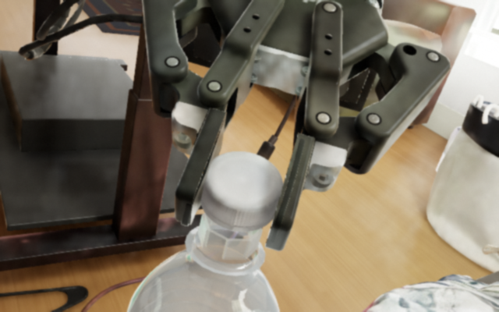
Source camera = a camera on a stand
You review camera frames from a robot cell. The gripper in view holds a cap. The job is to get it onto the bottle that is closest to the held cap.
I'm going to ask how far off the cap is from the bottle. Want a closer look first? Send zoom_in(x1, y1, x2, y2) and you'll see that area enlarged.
zoom_in(170, 130, 300, 260)
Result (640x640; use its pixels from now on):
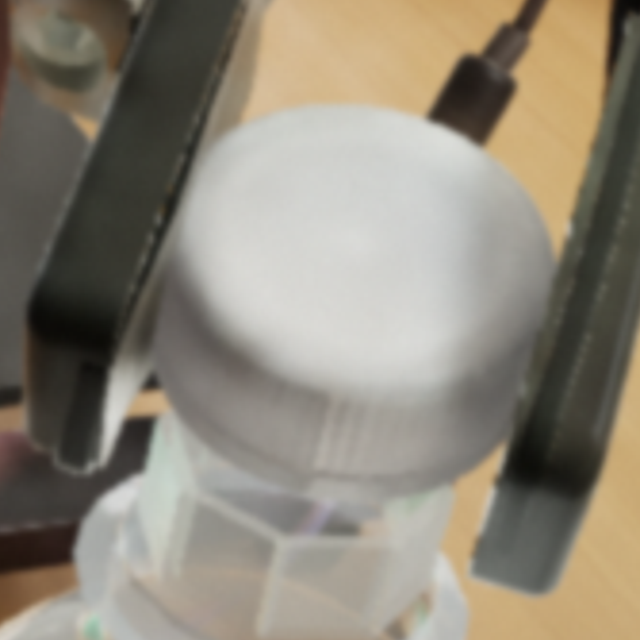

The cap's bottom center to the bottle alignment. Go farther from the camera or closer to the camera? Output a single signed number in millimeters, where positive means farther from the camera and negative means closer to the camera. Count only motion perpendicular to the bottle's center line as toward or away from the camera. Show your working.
Bottom at [340, 345], bottle at [307, 457]
Gap along the axis ≈ 10.1 mm
Pushed straight on, it lands at [311, 456]
Its miss has a component of 2.2 px farther from the camera
Scale that way ≈ 7.39 px/mm
Offset = 2.2 / 7.39 = 0.3 mm
Final answer: -0.3

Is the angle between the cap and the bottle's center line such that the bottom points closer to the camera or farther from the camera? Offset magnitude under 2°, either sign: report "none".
Farther

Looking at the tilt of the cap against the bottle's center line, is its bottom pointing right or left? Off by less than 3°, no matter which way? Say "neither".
neither

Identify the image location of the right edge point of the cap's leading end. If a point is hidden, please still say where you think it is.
[528, 391]

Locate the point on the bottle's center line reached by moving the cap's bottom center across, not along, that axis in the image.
[336, 346]

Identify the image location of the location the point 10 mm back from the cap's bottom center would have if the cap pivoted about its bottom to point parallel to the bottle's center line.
[370, 229]

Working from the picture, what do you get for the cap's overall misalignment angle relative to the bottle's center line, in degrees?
19°
